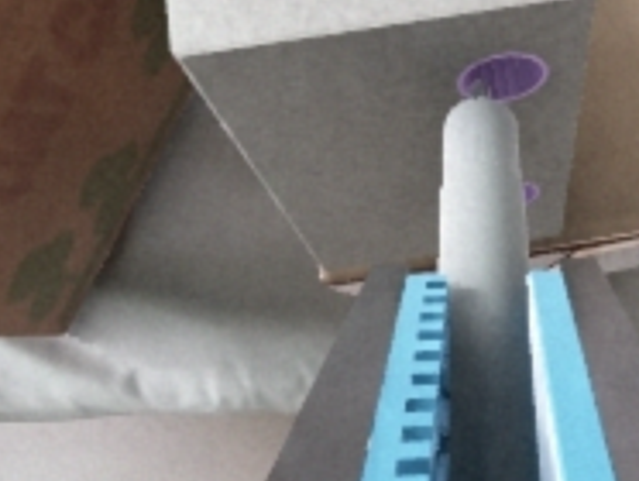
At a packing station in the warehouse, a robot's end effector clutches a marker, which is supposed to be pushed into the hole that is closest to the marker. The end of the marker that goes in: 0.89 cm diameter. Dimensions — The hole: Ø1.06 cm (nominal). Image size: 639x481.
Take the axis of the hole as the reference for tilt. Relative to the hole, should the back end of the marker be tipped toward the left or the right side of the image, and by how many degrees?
Toward the right side, 4 degrees
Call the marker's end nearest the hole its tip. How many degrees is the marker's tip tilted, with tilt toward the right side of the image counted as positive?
4°
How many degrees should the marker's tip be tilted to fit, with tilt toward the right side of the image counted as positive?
-4°
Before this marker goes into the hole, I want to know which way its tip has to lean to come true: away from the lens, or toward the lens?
Toward the lens
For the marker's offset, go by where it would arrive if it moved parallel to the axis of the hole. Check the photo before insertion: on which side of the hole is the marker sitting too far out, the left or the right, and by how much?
The left, 3.0 mm
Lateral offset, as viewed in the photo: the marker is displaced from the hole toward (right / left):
Left
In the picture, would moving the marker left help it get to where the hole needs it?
No
